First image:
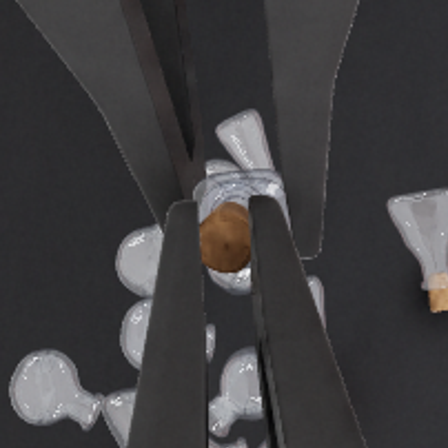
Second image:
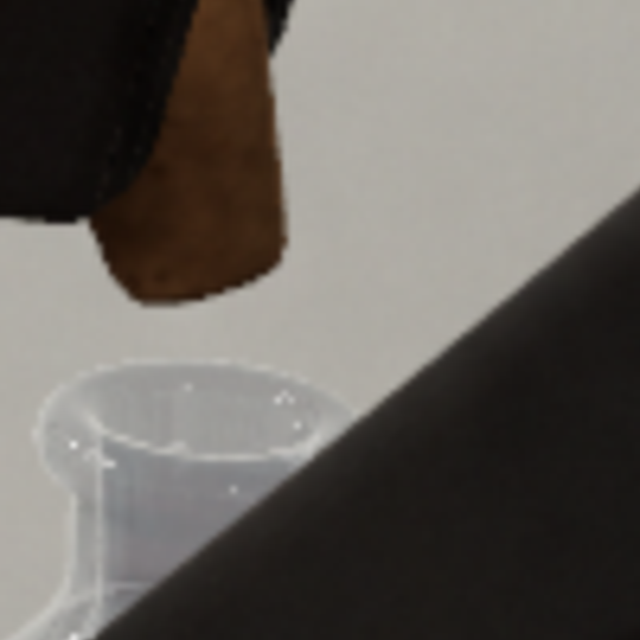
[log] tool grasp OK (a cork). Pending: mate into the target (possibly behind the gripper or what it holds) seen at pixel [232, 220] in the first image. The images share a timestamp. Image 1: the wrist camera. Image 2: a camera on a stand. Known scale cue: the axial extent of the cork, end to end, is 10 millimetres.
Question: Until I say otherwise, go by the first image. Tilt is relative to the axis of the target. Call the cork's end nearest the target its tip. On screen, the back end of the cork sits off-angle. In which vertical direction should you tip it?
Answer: Up
